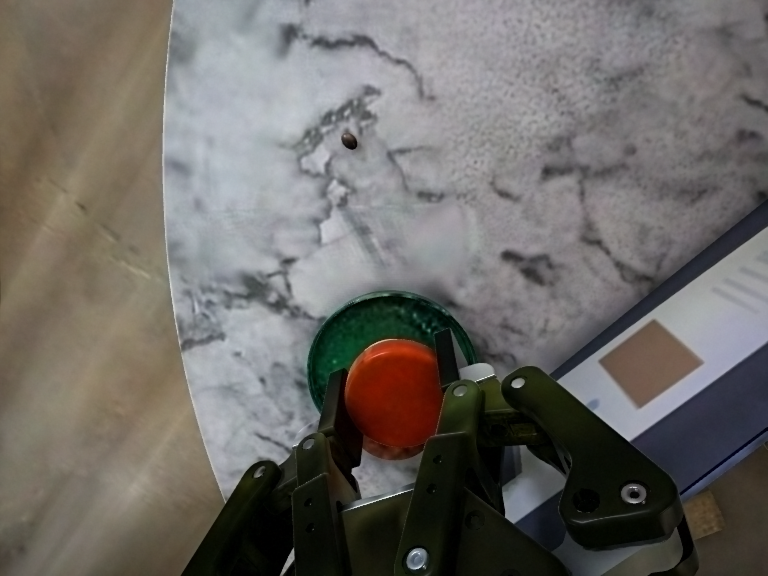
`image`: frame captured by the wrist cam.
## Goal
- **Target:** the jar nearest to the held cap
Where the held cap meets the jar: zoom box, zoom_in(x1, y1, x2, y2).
zoom_in(260, 250, 540, 530)
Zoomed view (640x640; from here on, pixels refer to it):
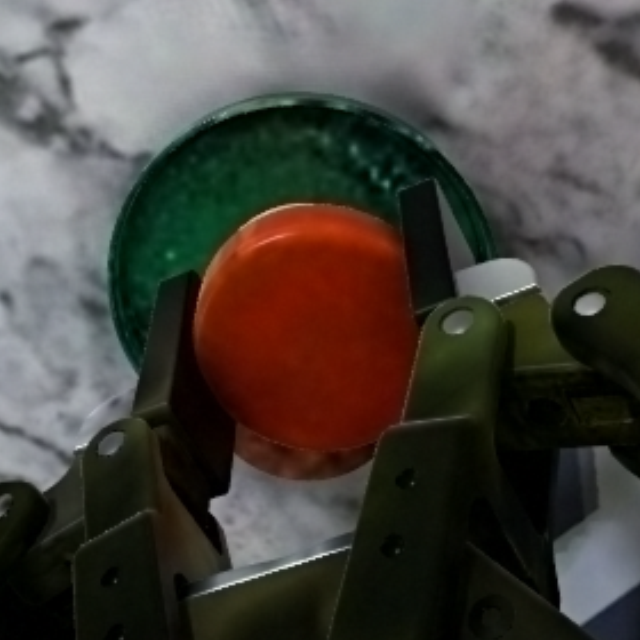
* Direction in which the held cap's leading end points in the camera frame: [0.07, -0.33, 0.94]
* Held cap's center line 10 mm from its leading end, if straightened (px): [318, 340]
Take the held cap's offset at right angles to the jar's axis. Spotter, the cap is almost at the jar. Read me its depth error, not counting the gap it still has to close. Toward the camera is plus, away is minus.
+21.3 mm
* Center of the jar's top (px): [305, 388]
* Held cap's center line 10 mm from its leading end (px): [317, 346]
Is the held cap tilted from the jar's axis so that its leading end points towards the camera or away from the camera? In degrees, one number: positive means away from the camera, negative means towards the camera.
-6.5
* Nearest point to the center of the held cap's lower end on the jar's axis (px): [302, 423]
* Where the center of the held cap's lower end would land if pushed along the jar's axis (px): [321, 285]
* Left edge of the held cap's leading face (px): [196, 306]
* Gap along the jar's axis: 13.1 mm
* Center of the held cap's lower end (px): [319, 315]
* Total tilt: 6.6 deg
